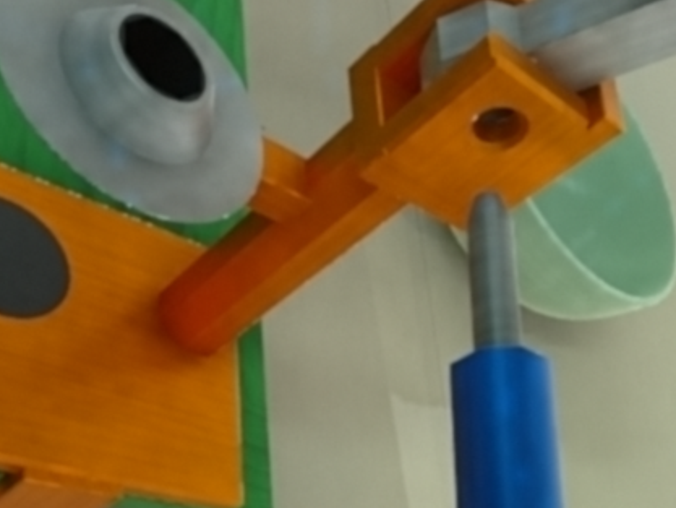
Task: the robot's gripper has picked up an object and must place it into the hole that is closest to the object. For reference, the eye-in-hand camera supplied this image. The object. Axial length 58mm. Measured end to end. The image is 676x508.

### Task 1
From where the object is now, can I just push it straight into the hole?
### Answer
No. Tilt the object's rear end 3 degrees to the right, pivoting on its leading end. Move the object 0.003 m to the right and 0.001 m toward the viewer. Then guide it straight in.
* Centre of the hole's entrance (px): [497, 129]
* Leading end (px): [487, 198]
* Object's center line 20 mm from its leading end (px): [496, 337]
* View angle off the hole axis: 50 degrees
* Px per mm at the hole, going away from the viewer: 5.3
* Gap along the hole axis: 0.009 m
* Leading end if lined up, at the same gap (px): [506, 188]
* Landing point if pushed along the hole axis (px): [479, 140]
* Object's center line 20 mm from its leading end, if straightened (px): [506, 337]
